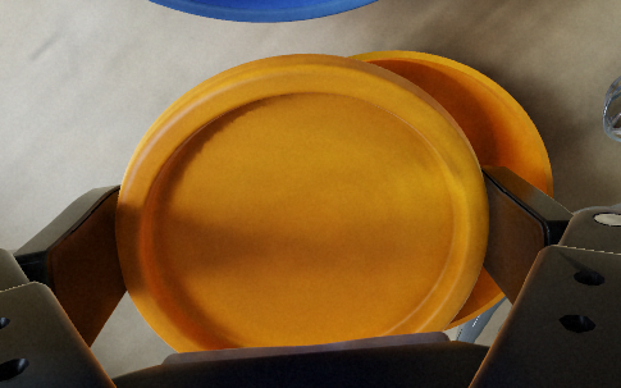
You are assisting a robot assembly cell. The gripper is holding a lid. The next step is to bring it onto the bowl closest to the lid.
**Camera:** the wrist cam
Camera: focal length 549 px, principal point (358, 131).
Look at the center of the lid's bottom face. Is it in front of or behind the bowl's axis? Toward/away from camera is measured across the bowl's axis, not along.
Behind
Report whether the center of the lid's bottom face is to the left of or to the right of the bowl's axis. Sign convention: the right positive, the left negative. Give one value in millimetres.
-18
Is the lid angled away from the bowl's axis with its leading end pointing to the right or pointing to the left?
Left
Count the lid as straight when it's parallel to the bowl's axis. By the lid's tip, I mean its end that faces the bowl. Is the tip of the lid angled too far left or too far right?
Too far left
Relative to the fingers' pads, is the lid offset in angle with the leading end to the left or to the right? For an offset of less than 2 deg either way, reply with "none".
none
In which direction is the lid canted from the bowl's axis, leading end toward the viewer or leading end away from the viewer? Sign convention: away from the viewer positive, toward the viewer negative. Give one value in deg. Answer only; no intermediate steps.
-0.5
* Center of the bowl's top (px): (390, 208)
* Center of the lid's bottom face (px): (308, 230)
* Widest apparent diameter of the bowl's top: 324 px
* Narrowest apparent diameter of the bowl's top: 287 px
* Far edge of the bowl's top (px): (381, 342)
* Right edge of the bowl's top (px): (551, 214)
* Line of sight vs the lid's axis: 29.3 deg
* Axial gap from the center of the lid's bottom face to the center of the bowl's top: 10 mm
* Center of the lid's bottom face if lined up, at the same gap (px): (392, 229)
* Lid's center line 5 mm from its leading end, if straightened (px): (305, 242)
